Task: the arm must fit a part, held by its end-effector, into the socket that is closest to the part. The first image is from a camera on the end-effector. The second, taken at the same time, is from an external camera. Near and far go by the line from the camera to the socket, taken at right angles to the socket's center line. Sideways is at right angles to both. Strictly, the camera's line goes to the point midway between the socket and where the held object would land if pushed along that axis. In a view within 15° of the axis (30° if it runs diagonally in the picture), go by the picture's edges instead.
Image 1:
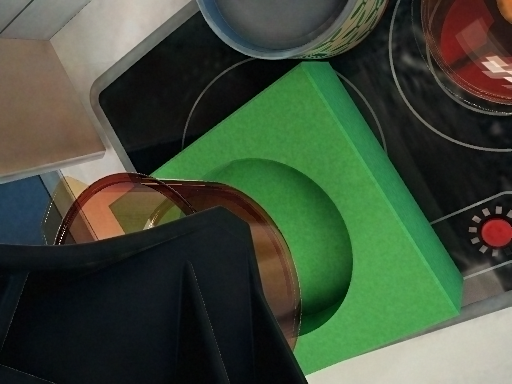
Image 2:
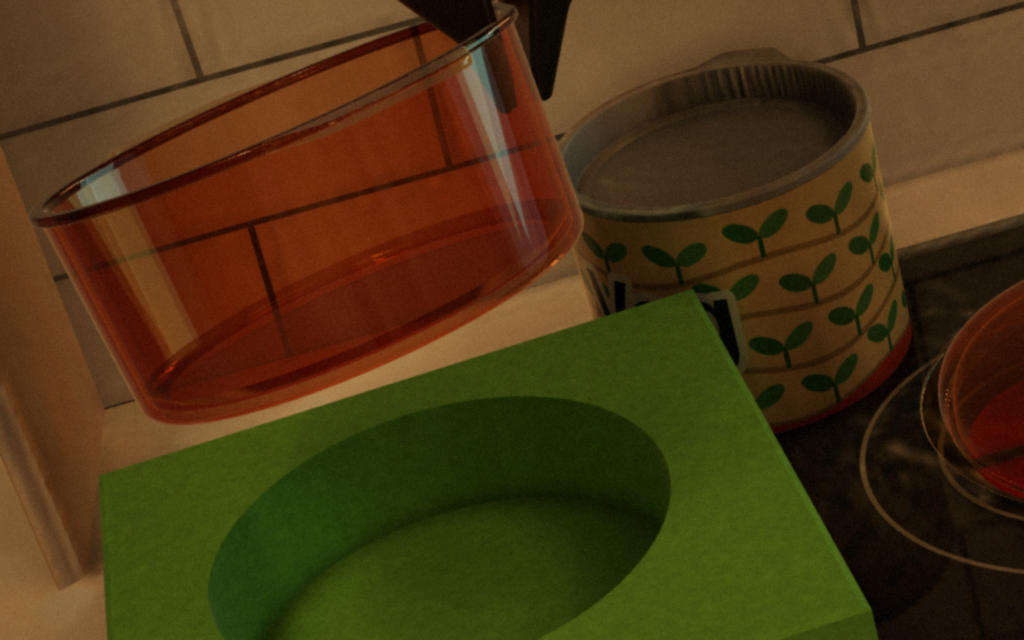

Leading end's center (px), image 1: [211, 289]
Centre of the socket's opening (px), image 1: [259, 251]
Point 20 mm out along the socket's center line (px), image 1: [239, 267]
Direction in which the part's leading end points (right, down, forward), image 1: [0.60, -0.03, 0.80]
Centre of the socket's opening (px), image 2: [437, 529]
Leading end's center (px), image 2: [366, 320]
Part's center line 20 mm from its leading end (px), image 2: [318, 211]
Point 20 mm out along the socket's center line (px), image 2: [406, 434]
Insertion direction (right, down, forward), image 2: [0.25, 0.85, 0.47]
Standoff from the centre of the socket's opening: 42.8 mm
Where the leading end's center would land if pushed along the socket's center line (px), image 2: [434, 529]
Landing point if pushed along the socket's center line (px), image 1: [258, 251]
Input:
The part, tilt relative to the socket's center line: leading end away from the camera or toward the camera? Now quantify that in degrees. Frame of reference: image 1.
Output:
Toward, 4 degrees
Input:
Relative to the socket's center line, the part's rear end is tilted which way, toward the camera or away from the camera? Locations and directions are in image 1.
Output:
Away
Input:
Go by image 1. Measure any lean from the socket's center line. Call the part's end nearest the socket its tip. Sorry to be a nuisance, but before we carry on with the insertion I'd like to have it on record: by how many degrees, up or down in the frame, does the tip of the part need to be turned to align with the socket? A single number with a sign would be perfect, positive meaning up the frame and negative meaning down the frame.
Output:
+17°
